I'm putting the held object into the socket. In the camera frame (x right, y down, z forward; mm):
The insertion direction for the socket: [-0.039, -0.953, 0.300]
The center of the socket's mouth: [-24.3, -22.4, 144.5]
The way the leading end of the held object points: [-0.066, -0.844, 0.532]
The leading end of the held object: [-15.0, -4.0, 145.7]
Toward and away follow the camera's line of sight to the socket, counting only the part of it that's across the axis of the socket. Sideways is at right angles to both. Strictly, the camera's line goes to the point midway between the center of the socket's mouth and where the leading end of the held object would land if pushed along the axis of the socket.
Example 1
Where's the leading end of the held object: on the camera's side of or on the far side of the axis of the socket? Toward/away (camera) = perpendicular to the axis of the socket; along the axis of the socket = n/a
Far side
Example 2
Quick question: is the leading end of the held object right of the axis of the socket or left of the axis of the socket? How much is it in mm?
Right, 9.4 mm
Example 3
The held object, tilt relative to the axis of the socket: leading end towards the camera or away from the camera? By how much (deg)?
Away, 15°
